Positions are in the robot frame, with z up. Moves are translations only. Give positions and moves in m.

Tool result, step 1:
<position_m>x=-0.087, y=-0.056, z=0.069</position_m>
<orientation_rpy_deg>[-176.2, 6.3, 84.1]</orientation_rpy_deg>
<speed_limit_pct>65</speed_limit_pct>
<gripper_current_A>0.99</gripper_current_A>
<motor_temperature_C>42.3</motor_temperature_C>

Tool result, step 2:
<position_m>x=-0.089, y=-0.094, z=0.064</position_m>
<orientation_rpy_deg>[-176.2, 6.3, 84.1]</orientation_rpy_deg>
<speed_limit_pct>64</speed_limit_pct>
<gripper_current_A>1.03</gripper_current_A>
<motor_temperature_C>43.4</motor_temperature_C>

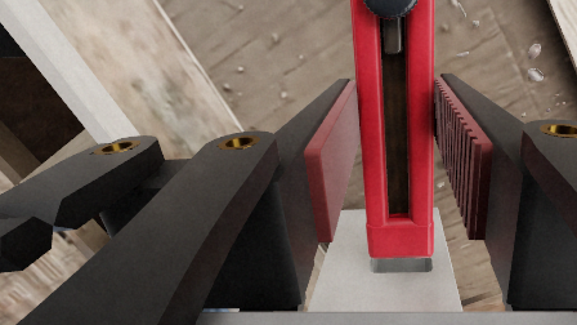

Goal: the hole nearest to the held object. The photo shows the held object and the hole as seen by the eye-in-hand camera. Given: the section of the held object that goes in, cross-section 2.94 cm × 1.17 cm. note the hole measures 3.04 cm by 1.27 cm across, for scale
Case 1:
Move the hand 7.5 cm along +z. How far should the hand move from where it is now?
x=0.000, y=0.000, z=0.075
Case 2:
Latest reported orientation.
[-176.2, 6.3, 84.1]
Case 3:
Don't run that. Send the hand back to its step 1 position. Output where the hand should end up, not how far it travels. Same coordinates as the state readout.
x=-0.087, y=-0.056, z=0.069
